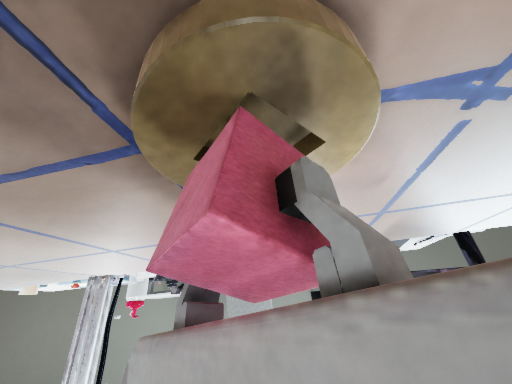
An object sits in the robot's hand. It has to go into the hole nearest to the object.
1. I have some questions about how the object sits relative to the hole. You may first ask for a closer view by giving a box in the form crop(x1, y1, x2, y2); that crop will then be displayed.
crop(70, 20, 380, 330)
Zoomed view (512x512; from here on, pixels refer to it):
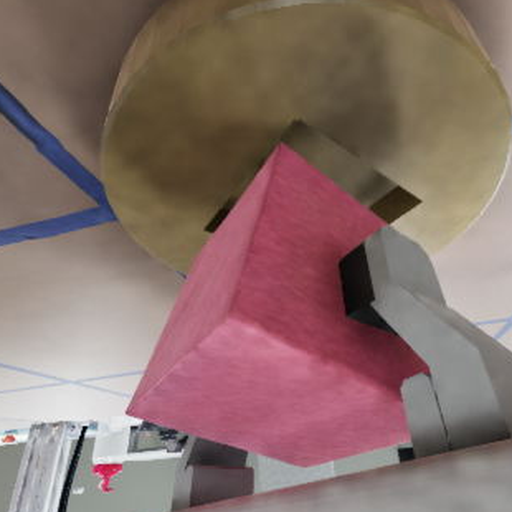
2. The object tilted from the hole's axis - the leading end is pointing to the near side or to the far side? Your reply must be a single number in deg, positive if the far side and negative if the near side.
15
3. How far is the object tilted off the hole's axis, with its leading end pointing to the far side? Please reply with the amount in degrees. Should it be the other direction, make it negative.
15
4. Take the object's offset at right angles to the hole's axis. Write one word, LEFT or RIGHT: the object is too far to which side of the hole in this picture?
LEFT
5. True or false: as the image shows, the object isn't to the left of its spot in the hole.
False
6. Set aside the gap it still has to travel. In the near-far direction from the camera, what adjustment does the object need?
Move it farther from the camera.
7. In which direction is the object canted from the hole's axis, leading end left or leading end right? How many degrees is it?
Right, 8°
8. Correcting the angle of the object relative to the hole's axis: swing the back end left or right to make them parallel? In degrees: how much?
Right, 8°
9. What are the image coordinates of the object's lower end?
(302, 254)
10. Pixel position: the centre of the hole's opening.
(310, 216)
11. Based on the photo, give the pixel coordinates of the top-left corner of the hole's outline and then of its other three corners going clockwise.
(296, 117), (424, 201), (319, 271), (200, 230)
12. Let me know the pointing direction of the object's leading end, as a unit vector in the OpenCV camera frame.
[0.08, -0.74, 0.67]
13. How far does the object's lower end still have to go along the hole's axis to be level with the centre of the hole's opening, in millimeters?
19.4 mm
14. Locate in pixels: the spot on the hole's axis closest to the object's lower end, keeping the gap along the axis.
(315, 258)
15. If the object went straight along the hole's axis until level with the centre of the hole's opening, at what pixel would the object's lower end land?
(298, 211)
